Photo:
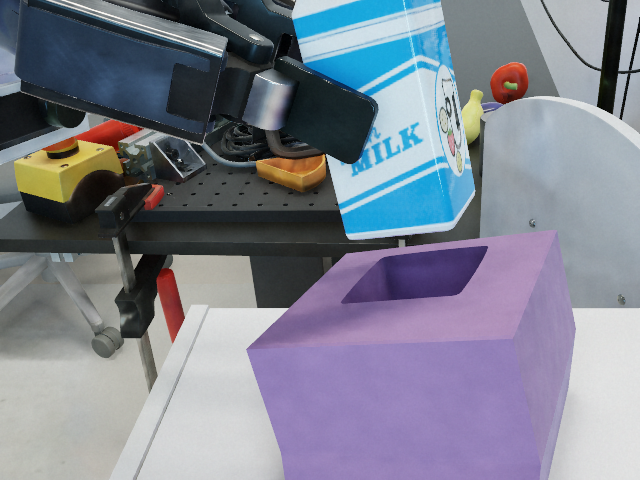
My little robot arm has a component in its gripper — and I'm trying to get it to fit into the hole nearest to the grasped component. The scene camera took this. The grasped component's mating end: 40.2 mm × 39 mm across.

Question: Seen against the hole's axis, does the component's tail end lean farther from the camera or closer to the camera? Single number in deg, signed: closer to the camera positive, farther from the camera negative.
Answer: 1
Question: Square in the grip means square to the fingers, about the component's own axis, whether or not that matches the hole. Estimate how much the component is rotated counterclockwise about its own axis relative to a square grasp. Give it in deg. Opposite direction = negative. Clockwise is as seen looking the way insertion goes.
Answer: -1
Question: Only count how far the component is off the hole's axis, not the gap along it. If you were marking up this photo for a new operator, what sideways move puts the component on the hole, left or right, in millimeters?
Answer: Left, 3.9 mm
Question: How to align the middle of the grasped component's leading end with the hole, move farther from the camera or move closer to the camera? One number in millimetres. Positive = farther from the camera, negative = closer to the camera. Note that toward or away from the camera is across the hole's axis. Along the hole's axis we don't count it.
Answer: -4.6
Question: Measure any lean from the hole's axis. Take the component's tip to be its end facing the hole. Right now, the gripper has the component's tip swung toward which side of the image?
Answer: Left
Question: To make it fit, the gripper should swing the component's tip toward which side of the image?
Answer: Right
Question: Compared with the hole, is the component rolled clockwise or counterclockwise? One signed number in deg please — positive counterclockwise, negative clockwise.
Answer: 2
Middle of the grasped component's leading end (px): [413, 218]
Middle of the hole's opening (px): [416, 273]
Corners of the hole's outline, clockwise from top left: [381, 256], [492, 244], [461, 295], [336, 304]
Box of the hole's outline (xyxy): [336, 244, 492, 304]
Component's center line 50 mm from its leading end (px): [383, 79]
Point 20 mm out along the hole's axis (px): [403, 221]
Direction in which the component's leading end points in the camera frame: [0.24, 0.93, 0.29]
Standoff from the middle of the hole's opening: 19.1 mm
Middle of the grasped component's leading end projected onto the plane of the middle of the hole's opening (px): [426, 266]
